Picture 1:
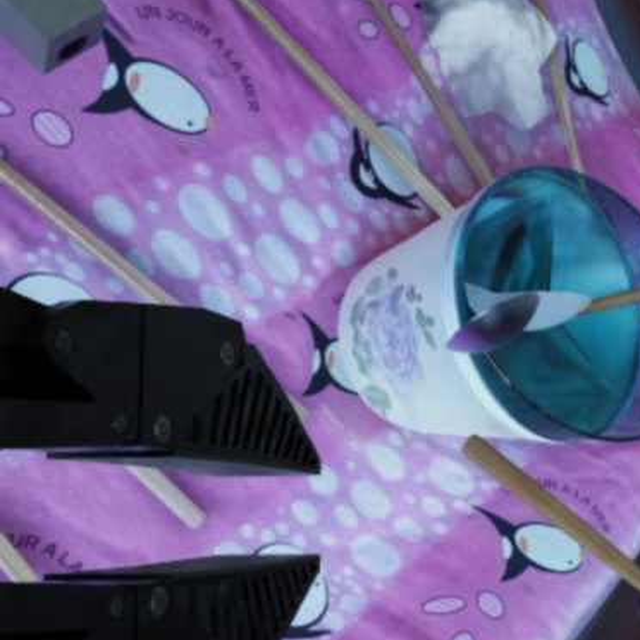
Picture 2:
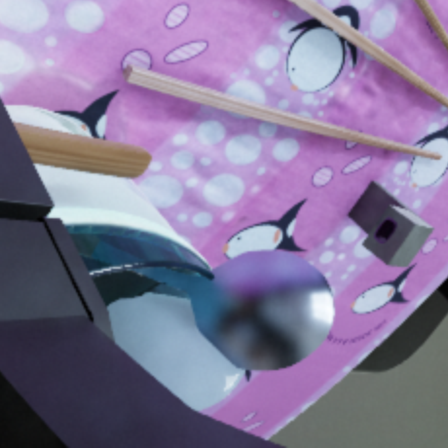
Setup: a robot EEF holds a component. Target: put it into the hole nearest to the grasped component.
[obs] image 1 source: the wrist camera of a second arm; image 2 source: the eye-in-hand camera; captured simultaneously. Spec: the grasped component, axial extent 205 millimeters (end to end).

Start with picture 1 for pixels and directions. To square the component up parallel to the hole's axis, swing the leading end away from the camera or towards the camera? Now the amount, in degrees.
5 degrees towards
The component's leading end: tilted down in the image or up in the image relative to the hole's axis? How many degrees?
6 degrees down
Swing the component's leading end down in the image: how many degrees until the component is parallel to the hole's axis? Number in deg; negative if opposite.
-6
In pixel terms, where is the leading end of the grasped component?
(466, 441)
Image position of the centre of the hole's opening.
(72, 47)
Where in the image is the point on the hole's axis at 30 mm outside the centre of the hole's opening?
(143, 118)
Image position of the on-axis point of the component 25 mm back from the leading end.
(511, 477)
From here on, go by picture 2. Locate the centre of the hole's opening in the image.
(385, 230)
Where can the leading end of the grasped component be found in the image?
(143, 163)
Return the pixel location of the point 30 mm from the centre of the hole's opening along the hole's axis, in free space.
(362, 225)
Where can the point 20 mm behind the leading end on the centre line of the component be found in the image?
(101, 156)
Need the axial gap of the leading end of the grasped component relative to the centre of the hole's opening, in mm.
198.0
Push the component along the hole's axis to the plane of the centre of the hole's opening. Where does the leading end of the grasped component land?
(389, 230)
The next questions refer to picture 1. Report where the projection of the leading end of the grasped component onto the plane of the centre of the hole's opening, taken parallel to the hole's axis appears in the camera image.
(70, 46)
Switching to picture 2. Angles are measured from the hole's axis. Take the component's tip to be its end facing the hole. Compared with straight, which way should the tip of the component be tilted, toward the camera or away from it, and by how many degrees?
Toward the camera, 6°
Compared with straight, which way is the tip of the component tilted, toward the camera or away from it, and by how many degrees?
Away from the camera, 6°
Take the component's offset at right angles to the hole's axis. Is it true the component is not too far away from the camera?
Yes
